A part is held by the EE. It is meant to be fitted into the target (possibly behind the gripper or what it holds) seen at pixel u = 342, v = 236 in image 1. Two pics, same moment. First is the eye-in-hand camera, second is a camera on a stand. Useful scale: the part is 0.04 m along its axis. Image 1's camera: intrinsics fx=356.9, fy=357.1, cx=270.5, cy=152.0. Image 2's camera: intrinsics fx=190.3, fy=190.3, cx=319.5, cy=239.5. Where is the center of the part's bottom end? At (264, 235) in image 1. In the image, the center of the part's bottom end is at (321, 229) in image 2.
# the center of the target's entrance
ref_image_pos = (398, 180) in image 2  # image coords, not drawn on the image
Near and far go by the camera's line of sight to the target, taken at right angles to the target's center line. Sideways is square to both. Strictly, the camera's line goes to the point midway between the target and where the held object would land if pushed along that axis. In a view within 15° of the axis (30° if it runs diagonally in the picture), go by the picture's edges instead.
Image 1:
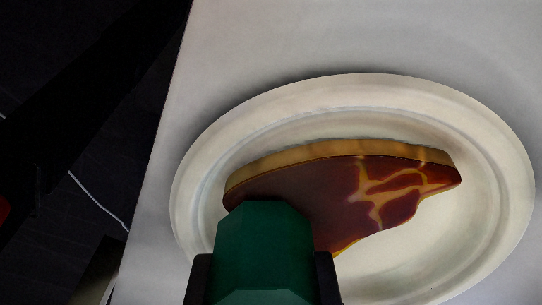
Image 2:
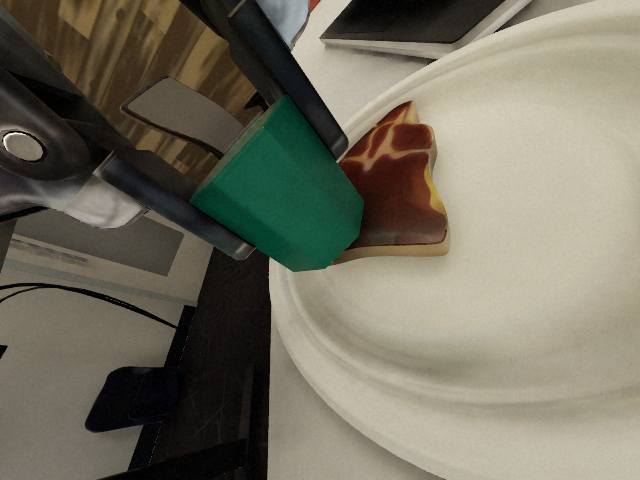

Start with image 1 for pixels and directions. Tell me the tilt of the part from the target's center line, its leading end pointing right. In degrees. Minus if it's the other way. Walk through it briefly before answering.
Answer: Leading end at (264, 235)
30 mm back along its center line: (263, 298)
If it were straight, that would be at (259, 303)
The difference has a component of 5.4 px right
At about 2.87 px/mm, that's 5.4 / 2.87 = 1.9 mm
Its tail end leans asin(1.9 / 30) = 4° that way, so its leading end points left
Final answer: -4
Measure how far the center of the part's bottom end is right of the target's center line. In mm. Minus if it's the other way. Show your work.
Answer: Leading end at (264, 235), target at (342, 236)
Gap along the axis ≈ 6.7 mm
Pushed straight in, it lands at (265, 223)
Its miss has a component of 76.9 px left
Scale that way ≈ 2.31 px/mm
Offset = 76.9 / 2.31 = 33.3 mm
Final answer: -33.3
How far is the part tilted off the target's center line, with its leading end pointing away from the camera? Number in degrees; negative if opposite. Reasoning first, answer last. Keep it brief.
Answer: If it were straight, the part would be seen about 51° from end-on
It's seen about 45° from end-on
Its tail end leans 51 - 45 = 6° towards the camera, so its leading end points away from the camera
Final answer: +6
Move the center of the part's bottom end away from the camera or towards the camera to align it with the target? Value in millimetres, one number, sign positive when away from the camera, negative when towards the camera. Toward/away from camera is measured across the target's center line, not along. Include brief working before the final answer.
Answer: Image 1: leading end at (264, 235), target at (342, 236)
Image 2: leading end at (321, 229), target at (398, 180)
Let g be the gap along the axis, d the offset away from image 1's camera, and s the offset to the right in image 1
s ≈ -33.2 mm
In image 1 it looks -3.4 mm out along the axis: 0.78 g + 0.62 d + 0.08 s = -3.4
In image 2 it looks -2.2 mm out along the axis: 0.73 g - 0.57 d + 0.38 s = -2.2
Solving: g = 6.7 mm, d = -9.7 mm
Final answer: +9.7
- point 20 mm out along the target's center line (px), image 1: (348, 276)
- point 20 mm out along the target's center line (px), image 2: (377, 139)
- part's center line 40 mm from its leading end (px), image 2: (235, 148)
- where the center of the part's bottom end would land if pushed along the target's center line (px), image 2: (330, 237)
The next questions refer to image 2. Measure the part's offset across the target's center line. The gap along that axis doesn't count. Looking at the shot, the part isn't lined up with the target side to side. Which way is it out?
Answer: Left
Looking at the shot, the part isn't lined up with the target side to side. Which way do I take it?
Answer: Right
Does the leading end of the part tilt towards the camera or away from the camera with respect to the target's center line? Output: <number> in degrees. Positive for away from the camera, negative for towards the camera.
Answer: -6
